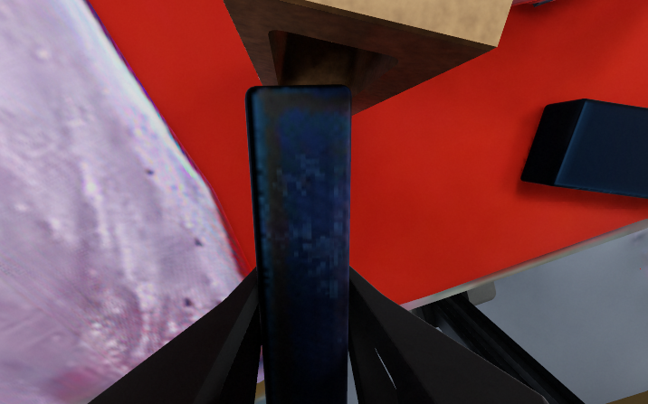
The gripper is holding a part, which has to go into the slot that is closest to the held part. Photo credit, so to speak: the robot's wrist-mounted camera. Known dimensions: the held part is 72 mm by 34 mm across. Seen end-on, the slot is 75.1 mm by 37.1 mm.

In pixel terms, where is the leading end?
x=295, y=104
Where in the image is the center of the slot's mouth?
x=320, y=79
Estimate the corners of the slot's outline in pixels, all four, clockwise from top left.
x=266, y=27, x=404, y=58, x=344, y=103, x=279, y=89
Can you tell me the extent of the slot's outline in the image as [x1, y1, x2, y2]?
[266, 27, 404, 103]
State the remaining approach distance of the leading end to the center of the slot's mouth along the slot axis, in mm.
10 mm
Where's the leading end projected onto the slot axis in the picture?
x=315, y=106
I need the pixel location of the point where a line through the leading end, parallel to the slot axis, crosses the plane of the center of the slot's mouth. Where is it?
x=300, y=79
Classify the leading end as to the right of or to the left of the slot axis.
left
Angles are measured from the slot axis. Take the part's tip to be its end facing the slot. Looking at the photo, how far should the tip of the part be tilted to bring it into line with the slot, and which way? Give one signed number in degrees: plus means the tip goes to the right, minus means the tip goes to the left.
12°
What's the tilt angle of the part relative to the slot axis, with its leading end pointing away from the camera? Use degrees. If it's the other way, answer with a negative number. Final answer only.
+2
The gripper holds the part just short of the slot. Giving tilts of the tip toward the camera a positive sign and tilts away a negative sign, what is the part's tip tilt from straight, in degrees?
-2°
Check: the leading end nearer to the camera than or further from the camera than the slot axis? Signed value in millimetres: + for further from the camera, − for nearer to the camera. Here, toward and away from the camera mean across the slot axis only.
+6
